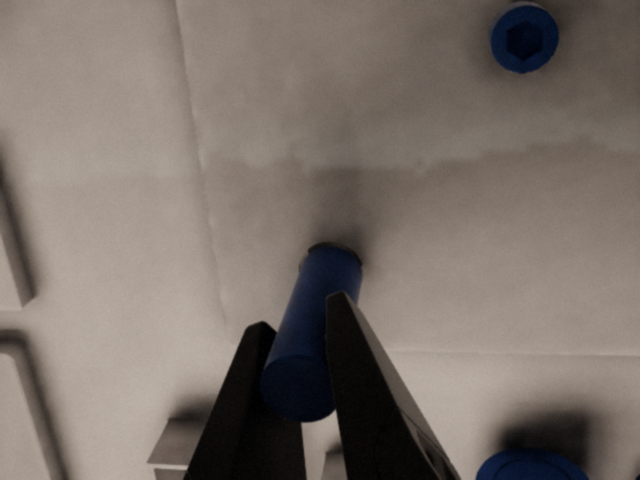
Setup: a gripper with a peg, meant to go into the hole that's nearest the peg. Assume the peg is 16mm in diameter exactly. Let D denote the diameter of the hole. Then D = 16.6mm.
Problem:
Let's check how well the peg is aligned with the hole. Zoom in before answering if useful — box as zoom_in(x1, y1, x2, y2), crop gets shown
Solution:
zoom_in(240, 200, 460, 420)
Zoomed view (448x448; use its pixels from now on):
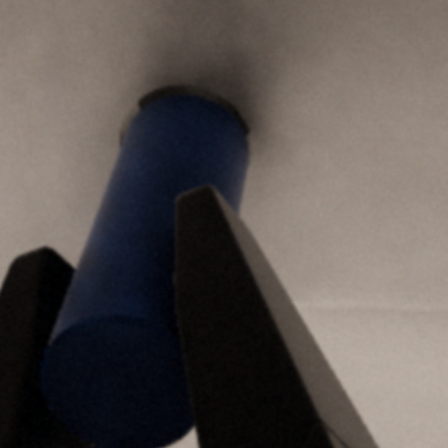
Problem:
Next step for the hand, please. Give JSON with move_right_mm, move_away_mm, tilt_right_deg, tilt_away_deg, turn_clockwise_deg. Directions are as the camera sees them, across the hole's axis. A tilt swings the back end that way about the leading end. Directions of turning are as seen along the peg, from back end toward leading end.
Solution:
{"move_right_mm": -0.3, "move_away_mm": 0.1, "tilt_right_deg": 0, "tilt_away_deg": 0, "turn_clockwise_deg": 0}
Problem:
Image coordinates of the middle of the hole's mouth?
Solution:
[185, 145]
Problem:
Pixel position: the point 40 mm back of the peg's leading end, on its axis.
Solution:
[137, 332]
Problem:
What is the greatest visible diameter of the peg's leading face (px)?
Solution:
126 px
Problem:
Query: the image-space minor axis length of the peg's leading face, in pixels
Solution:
110 px
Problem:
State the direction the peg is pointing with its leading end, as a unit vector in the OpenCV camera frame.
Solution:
[0.14, -0.41, 0.90]
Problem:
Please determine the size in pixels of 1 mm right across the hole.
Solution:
7.8
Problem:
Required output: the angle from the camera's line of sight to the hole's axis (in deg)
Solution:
29°
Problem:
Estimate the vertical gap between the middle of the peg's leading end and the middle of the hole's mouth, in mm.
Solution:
1.2 mm
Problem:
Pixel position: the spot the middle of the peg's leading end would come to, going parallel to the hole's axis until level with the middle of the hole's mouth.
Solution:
[188, 145]
